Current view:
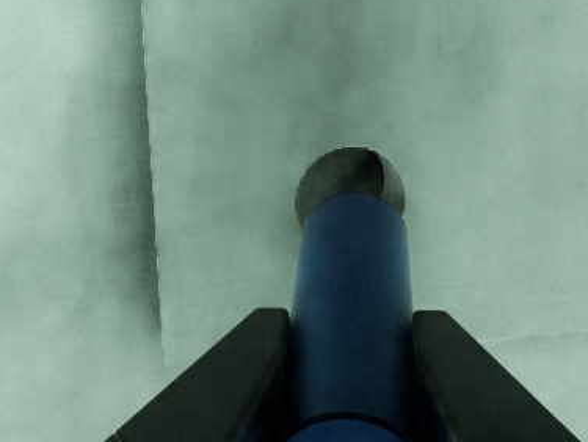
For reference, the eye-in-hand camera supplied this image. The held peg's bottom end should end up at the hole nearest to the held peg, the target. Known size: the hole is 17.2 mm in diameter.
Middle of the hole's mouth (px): (350, 201)
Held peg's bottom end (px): (354, 236)
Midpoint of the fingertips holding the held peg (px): (338, 347)
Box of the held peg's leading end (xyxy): [301, 189, 407, 282]
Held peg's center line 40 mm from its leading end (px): (348, 417)
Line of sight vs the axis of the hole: 18°
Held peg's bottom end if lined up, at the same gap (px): (357, 209)
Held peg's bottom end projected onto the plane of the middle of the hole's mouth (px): (348, 227)
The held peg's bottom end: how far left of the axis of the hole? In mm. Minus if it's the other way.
0.4
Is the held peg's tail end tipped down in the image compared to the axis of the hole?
Yes
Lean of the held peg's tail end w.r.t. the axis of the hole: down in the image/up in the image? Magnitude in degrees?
Down, 13°
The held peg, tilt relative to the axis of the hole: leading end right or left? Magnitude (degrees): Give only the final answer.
Right, 12°
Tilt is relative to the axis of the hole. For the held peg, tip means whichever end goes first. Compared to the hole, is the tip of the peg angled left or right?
Right.
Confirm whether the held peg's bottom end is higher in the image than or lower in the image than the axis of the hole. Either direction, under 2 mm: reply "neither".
Lower
